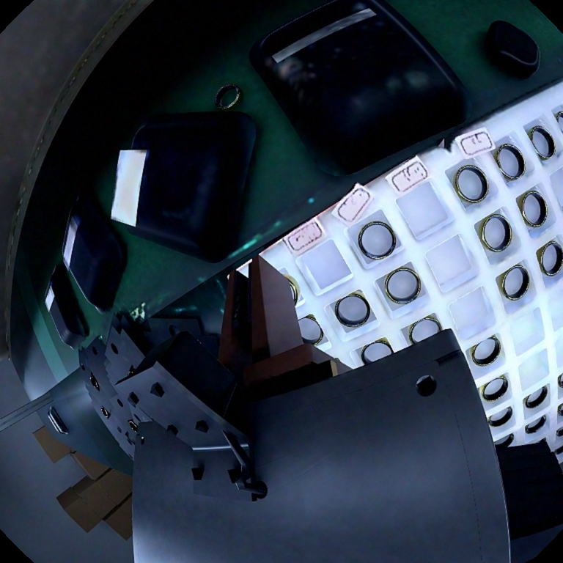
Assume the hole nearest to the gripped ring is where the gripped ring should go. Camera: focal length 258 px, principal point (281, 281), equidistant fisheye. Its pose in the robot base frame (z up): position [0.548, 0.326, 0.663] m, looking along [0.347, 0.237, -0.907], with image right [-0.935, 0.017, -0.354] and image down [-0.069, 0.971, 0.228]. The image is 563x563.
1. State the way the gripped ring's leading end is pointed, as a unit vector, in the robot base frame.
[0.02, -0.01, -1.00]
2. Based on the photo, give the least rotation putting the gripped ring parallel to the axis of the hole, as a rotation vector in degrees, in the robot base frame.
[1, 1, 0]
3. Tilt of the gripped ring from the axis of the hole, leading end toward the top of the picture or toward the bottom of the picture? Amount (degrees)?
1° up
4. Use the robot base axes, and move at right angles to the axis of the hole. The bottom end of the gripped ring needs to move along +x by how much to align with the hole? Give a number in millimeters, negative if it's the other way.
8
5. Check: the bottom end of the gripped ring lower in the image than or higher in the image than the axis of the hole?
Higher
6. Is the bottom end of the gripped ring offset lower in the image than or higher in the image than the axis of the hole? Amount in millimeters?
6 mm higher
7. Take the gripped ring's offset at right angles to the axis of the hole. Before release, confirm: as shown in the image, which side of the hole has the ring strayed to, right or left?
Right
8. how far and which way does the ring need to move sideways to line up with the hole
8 mm left
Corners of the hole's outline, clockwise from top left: (253, 285), (284, 265), (305, 302), (273, 318)
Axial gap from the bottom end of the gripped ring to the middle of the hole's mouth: 14 mm
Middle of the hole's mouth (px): (278, 293)
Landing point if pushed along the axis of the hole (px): (289, 285)
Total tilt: 2°
